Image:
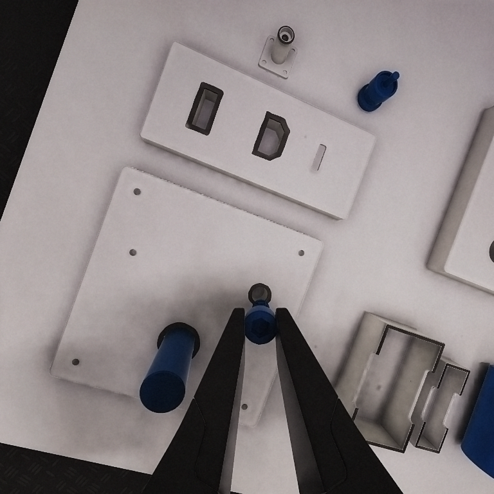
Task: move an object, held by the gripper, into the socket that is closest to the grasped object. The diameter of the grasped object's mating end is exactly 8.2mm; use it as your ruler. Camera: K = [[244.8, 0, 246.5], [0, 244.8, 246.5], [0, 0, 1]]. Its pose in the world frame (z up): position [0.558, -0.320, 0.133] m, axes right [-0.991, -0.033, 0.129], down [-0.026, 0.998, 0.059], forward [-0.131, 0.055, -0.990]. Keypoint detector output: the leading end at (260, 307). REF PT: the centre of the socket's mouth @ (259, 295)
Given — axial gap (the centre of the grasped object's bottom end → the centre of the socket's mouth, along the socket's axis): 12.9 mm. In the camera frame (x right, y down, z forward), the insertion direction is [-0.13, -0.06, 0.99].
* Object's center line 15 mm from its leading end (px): (260, 317)
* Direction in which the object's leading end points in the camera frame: [0.06, -0.02, 1.00]
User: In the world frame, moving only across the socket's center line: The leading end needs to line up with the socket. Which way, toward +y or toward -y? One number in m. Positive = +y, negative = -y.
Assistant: -0.0029
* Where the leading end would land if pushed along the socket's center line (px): (256, 300)
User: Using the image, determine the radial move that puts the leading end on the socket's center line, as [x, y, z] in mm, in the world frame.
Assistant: [-1.9, -2.9, 0.0]
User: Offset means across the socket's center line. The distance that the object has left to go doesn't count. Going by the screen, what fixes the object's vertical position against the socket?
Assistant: Bring it higher
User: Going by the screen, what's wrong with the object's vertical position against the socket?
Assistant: It's low
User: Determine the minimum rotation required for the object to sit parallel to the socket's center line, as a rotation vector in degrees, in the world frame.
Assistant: [-2, -11, 0]
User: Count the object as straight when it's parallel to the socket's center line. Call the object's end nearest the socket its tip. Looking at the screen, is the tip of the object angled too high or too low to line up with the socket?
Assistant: Too low
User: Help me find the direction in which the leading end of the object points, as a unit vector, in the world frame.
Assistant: [-0.19, 0.03, -0.98]
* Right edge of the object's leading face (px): (269, 307)
